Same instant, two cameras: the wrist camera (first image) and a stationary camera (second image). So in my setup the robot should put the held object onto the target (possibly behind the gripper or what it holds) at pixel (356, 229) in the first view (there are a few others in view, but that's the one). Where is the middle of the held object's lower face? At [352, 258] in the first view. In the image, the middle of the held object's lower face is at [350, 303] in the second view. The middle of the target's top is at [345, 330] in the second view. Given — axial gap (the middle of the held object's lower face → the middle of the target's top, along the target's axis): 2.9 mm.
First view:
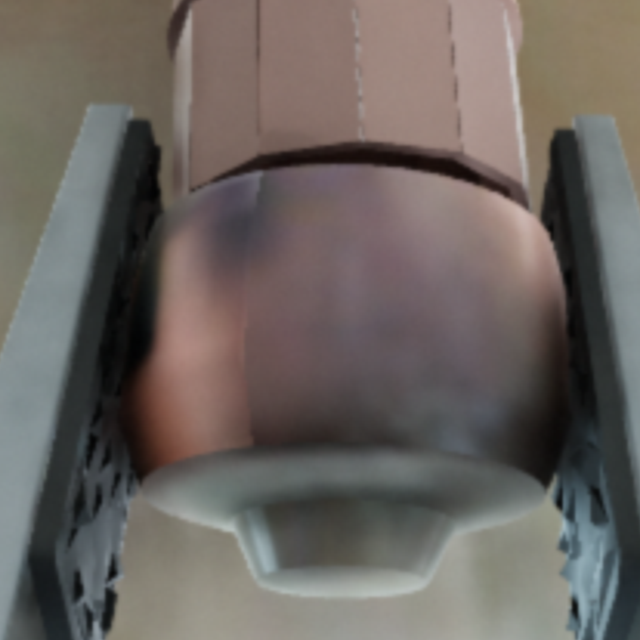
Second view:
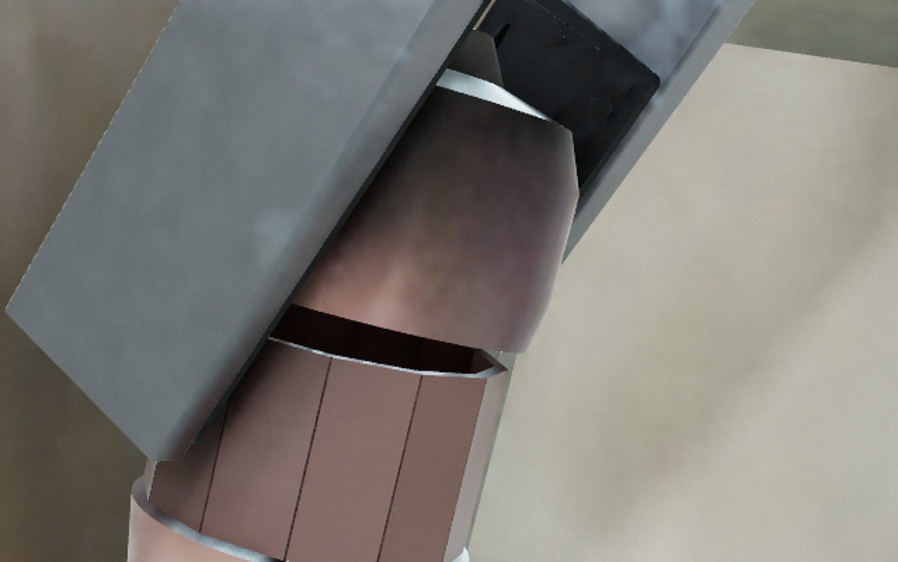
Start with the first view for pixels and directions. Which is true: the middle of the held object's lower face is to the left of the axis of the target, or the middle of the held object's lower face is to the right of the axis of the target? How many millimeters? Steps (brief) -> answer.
Leading end at [352, 258], target at [356, 229]
Gap along the axis ≈ 2.9 mm
Pushed straight on, it lands at [351, 231]
Its miss has a component of 5.2 px to the left
Scale that way ≈ 10.37 px/mm
Offset = 5.2 / 10.37 = 0.5 mm
So: Left, 0.5 mm
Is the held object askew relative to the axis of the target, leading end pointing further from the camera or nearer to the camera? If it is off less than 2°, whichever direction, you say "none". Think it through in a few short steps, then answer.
If it were straight, the held object would be seen about 66° from end-on
It's seen about 66° from end-on
Its tail end leans 66 - 66 = 0°
So: none
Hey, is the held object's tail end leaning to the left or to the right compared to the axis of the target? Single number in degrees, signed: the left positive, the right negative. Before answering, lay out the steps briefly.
Leading end at [352, 258]
30 mm back along its center line: [342, 577]
If it were straight, that would be at [367, 576]
The difference has a component of 24.7 px to the left
At about 11.68 px/mm, that's 24.7 / 11.68 = 2.1 mm
Its tail end leans asin(2.1 / 30) = 4° that way, so its leading end points to the right
So: 4
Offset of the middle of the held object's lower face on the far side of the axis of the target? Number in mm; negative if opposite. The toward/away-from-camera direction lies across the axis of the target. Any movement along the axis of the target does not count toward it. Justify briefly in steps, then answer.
The first view: leading end at [352, 258], target at [356, 229]
The second view: leading end at [350, 303], target at [345, 330]
Let g be the gap along the axis, d the offset away from the first view's camera, and s the offset to the right in the first view
s ≈ -0.5 mm
In the first view it looks 2.7 mm out along the axis: 0.9 g + 0.43 d = 2.7
In the second view it looks -0.1 mm across the axis (right is positive): -0.87 d - 0.49 s = -0.1
Solving: g = 2.8 mm, d = 0.4 mm
So: 0.4
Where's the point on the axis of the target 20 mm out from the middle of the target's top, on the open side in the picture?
[366, 429]
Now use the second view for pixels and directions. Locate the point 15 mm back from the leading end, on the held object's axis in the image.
[387, 164]
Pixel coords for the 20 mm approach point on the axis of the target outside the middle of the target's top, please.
[388, 144]
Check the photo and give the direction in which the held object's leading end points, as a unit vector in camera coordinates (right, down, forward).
[-0.26, 0.97, 0.05]
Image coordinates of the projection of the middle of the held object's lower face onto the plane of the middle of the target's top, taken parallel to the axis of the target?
[344, 329]
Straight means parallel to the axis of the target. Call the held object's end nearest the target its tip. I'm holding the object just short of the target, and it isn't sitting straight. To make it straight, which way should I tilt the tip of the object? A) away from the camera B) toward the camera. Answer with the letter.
A
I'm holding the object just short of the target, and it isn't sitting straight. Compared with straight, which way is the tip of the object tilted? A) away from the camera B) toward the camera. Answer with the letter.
B
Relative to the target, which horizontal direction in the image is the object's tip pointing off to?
Left
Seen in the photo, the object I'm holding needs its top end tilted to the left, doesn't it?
Yes
